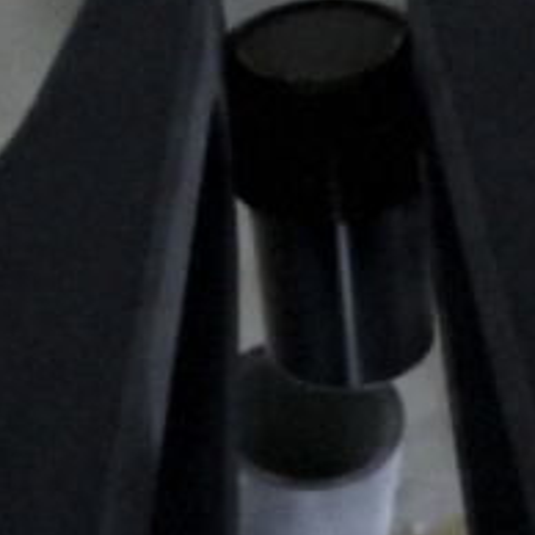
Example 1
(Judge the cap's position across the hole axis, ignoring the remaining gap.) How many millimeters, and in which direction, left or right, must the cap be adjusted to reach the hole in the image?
2.6 mm, left

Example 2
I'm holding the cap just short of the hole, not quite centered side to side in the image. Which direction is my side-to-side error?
Rightward.

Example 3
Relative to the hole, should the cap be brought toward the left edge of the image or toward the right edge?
It should be brought toward the left edge.

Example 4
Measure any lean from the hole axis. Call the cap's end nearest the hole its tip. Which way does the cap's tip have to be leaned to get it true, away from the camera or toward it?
Away

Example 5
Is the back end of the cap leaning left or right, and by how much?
Left, 11°

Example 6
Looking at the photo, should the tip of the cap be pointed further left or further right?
It should be pointed further left.

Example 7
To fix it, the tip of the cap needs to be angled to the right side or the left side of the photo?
It needs to be angled to the left side.

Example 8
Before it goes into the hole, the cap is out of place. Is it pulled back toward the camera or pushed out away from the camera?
Pushed out

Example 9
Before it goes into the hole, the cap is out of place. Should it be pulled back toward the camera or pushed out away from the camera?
Pulled back
